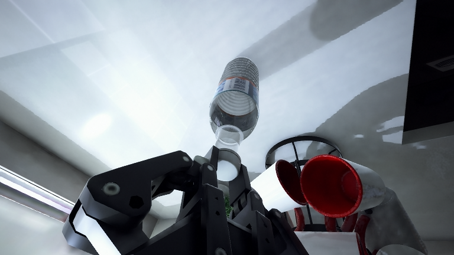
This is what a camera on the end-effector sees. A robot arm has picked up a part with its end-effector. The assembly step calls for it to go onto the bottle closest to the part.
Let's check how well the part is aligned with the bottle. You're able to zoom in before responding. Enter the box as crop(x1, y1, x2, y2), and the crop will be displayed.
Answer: crop(190, 110, 290, 210)
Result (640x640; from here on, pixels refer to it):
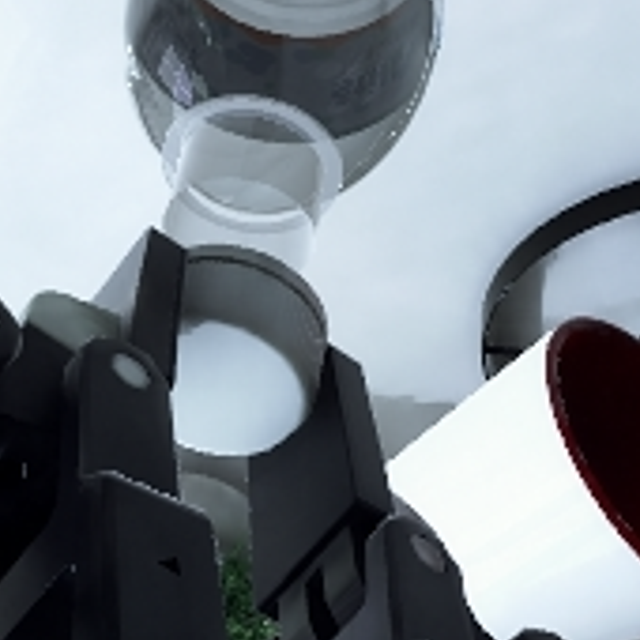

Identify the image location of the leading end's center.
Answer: (231, 319)

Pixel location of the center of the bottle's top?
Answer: (250, 172)

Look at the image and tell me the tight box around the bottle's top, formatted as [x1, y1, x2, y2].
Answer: [160, 101, 342, 236]

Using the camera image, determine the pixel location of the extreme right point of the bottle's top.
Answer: (341, 190)

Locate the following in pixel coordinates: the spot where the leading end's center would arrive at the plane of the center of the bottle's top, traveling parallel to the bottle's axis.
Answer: (256, 190)

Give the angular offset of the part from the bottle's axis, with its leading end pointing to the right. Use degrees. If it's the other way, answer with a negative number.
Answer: 4

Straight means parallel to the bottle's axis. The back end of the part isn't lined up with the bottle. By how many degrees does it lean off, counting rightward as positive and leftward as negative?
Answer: -4°

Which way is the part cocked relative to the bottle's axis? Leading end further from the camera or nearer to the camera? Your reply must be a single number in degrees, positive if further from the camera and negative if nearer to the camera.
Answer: 7

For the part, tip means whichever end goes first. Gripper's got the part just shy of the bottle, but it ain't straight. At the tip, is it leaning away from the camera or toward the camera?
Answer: Away

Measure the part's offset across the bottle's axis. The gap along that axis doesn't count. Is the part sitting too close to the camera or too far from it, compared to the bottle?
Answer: Too far

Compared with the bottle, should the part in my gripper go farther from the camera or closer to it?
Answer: It should go closer to the camera.
